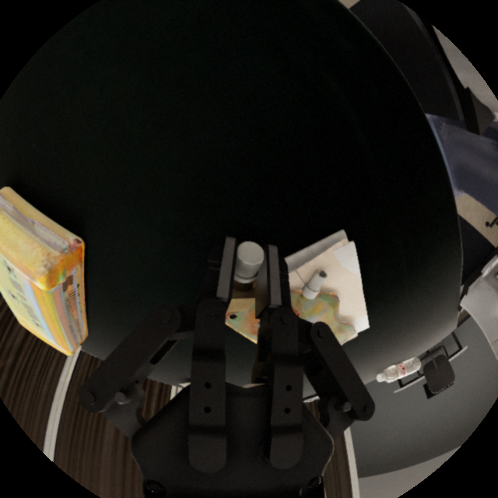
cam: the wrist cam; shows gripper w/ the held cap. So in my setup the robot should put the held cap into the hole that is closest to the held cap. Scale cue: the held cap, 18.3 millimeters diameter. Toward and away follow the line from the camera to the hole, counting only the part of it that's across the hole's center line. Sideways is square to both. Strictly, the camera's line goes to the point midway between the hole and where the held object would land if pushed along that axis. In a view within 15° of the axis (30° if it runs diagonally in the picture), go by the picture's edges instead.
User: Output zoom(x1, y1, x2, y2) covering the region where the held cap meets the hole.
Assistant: zoom(180, 220, 280, 320)
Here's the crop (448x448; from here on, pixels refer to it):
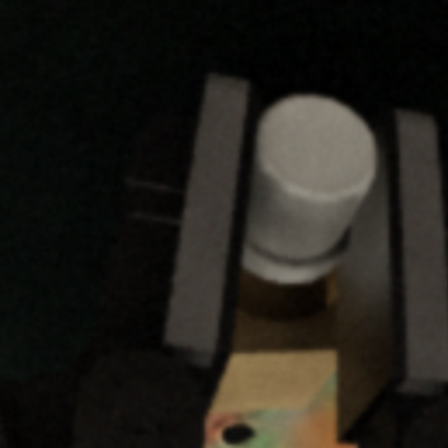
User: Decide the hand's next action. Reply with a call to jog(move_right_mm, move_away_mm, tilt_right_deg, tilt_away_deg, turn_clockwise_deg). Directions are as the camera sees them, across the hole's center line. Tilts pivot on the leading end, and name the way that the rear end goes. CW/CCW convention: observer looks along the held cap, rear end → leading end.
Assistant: jog(0.7, 2.9, 1, 2, 0)
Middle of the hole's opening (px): (275, 253)
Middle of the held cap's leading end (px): (284, 222)
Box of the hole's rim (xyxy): [202, 191, 345, 321]
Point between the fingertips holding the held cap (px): (301, 180)
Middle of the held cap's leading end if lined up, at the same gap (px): (296, 208)
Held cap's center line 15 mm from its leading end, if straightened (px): (313, 160)
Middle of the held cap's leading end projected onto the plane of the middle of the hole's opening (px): (263, 267)
